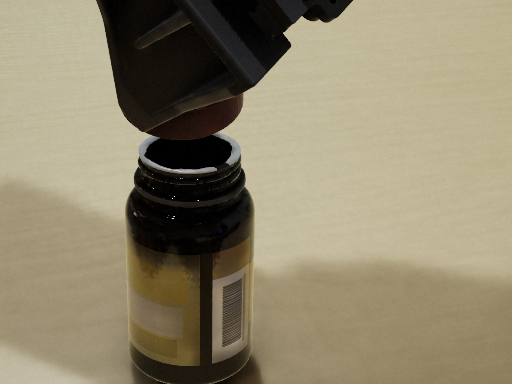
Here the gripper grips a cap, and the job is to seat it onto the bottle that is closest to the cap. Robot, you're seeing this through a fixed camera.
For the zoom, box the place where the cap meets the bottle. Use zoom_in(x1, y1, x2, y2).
zoom_in(10, 0, 290, 280)
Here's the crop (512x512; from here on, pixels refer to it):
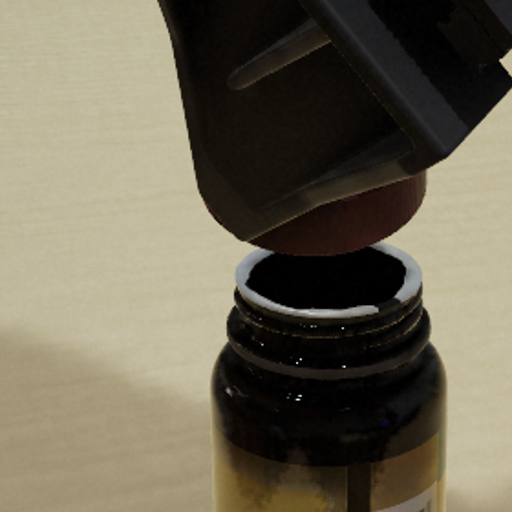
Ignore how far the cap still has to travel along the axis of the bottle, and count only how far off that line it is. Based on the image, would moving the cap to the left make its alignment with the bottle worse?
Yes
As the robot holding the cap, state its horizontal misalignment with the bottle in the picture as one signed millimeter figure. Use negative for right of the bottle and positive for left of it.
+2.6 mm
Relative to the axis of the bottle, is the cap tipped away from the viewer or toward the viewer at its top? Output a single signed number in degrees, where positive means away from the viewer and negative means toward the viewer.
-17
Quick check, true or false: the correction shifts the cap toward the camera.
False
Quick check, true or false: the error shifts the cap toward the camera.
True
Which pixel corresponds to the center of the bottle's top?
(328, 272)
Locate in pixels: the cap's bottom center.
(313, 180)
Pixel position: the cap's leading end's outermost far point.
(313, 110)
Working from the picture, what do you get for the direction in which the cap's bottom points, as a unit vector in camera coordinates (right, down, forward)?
[-0.03, 0.71, 0.70]
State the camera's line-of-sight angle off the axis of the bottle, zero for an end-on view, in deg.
64°
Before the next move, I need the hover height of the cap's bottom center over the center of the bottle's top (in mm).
27.3 mm
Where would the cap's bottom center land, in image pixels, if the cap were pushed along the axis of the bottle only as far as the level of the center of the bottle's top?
(314, 316)
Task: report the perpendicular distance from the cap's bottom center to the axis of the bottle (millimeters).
18.8 mm
